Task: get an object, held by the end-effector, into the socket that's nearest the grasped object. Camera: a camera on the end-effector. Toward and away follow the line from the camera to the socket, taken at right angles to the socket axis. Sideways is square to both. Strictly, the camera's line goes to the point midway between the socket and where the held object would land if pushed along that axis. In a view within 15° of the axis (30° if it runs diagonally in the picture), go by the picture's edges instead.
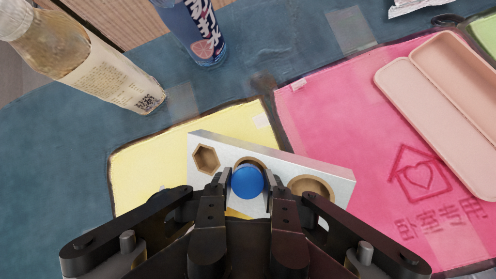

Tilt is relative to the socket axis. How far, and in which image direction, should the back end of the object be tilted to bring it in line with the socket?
9° to the left
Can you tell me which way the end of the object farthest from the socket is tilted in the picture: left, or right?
Right
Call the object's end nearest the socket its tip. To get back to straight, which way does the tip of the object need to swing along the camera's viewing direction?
Toward the camera
